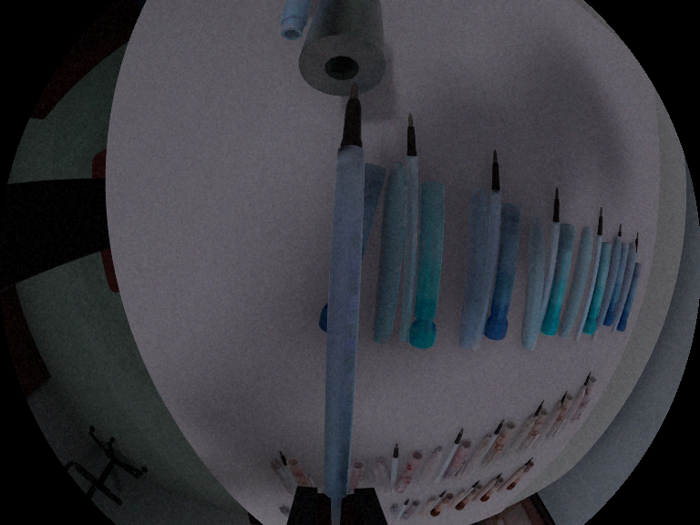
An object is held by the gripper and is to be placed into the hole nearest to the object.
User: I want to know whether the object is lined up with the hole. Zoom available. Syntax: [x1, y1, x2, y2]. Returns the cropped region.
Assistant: [290, 20, 460, 190]
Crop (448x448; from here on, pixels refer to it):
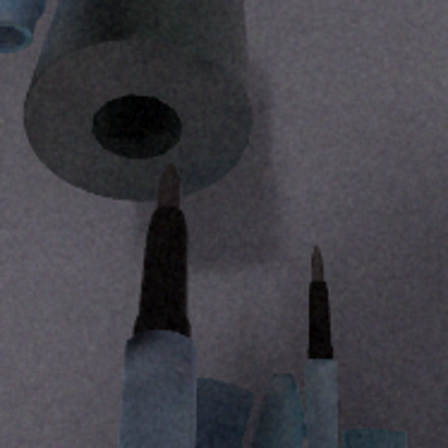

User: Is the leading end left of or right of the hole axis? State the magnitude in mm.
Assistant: Right, 3.6 mm

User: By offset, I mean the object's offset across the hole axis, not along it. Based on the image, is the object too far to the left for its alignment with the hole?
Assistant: No

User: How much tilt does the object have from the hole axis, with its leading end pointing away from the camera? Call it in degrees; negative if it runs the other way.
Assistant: -1

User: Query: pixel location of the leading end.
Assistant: (171, 165)

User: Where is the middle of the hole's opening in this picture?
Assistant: (136, 128)

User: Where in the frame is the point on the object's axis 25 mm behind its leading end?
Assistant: (158, 394)

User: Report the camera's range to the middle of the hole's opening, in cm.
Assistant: 7.1 cm

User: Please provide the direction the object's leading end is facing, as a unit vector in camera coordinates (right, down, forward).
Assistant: [0.05, -0.99, 0.10]

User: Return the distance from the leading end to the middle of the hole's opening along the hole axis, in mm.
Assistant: 8.3 mm

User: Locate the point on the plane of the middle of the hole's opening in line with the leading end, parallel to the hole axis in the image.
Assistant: (174, 115)
